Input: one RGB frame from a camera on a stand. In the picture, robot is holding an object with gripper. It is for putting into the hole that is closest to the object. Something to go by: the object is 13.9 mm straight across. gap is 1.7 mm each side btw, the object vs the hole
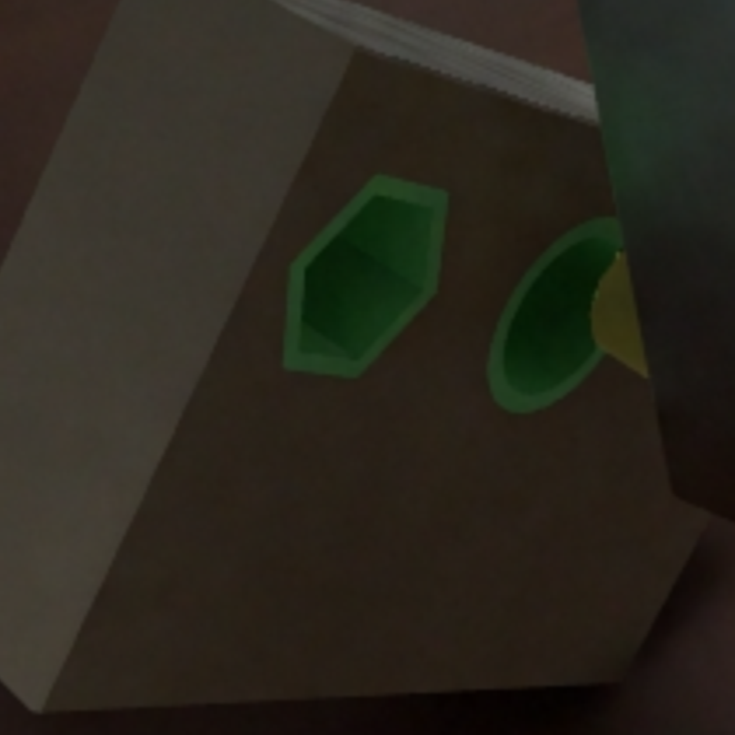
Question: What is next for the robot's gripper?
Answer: Move the object 6 mm toward the bottom of the picture and 7 mm further from the camera. Then slide it straight in.
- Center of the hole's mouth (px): (565, 316)
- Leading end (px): (627, 274)
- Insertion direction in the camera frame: [-0.60, -0.44, 0.67]
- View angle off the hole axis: 61.0°
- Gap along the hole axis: 7 mm
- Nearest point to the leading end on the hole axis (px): (621, 350)
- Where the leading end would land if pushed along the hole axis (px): (570, 241)
